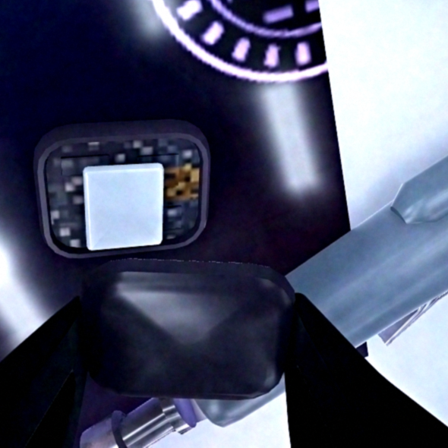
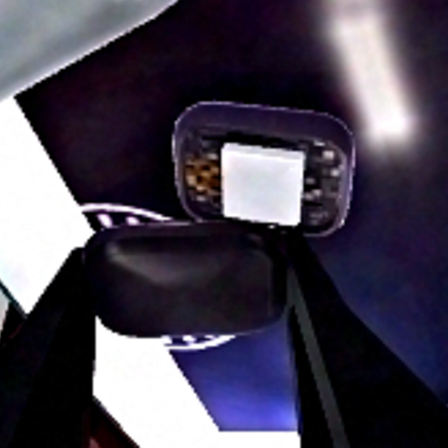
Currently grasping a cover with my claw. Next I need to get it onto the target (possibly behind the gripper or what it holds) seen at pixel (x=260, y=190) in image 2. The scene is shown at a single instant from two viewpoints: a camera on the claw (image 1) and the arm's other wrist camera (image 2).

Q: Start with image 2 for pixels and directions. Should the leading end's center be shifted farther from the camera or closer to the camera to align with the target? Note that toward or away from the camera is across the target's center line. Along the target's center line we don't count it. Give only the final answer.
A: farther

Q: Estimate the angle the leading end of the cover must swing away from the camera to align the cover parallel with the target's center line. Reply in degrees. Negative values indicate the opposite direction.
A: -4

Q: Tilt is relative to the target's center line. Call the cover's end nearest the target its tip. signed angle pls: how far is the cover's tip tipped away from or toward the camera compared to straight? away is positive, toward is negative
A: +4°

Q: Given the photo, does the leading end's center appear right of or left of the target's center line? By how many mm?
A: left, 11.1 mm

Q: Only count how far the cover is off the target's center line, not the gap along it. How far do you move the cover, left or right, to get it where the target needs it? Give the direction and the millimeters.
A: 11.1 mm right

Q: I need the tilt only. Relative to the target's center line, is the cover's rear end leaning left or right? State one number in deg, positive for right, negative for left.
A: +13

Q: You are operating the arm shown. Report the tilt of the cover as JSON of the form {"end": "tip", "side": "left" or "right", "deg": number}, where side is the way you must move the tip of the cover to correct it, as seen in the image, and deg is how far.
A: {"end": "tip", "side": "right", "deg": 13}
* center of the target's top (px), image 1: x=125, y=210
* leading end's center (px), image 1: x=187, y=328
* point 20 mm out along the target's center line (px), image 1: x=132, y=257
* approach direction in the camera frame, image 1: [-0.23, -0.41, 0.88]
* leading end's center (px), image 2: x=187, y=278
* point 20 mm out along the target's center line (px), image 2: x=246, y=252
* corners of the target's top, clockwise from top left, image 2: x=219, y=149, x=304, y=160, x=298, y=228, x=221, y=218
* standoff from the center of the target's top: 35.4 mm
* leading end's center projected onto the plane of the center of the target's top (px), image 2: x=221, y=164
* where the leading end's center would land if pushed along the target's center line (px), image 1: x=162, y=232

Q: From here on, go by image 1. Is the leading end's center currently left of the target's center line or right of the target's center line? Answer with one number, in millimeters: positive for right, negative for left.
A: +8.4

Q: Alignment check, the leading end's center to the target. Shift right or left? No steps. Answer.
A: left
